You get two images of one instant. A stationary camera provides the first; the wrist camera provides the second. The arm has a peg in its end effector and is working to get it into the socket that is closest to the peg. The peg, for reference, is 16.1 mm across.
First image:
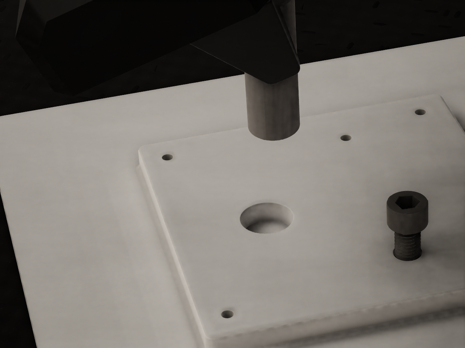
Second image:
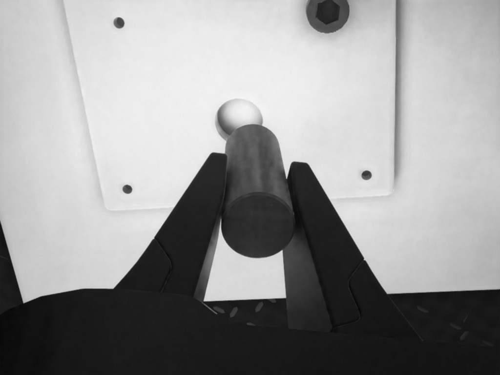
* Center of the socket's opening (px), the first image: (266, 217)
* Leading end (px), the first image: (273, 125)
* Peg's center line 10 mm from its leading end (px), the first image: (272, 99)
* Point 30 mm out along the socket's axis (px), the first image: (262, 140)
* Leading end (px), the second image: (252, 149)
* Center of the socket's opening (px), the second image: (238, 121)
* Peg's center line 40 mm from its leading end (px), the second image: (256, 208)
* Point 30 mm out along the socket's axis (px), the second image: (231, 149)
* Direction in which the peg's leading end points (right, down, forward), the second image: [-0.02, -0.40, 0.92]
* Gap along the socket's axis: 39 mm
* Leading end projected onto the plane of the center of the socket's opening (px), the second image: (258, 113)
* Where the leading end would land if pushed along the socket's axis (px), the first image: (279, 228)
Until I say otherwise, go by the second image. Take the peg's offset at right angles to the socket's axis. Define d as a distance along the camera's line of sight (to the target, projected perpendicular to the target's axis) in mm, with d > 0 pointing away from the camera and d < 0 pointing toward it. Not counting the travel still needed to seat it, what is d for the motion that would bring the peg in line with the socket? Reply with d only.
4
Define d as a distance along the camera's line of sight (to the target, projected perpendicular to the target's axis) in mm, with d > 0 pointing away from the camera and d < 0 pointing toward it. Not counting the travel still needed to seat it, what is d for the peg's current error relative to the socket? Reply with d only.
-4
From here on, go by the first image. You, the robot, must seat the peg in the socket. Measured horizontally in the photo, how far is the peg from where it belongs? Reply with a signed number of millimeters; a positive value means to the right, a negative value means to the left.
+4 mm
